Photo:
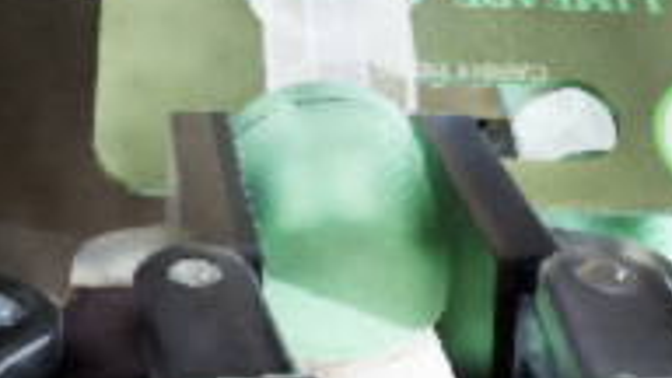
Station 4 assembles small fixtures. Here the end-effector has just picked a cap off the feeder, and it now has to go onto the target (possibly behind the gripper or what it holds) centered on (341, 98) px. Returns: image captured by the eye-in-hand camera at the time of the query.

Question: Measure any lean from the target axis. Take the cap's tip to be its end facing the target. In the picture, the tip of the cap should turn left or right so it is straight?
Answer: right
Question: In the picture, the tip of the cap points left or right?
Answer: left
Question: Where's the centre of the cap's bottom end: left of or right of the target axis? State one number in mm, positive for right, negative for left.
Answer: -3.9
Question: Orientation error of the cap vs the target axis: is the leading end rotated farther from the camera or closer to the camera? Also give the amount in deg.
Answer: farther, 13.2 deg
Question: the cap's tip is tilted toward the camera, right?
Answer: no
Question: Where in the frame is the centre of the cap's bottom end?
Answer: [315, 152]
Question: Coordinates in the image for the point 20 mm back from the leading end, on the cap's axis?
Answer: [340, 278]
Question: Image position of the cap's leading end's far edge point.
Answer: [323, 219]
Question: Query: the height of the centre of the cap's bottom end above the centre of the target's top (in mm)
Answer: 8.1 mm
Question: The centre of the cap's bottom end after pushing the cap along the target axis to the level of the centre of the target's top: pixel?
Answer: [311, 98]
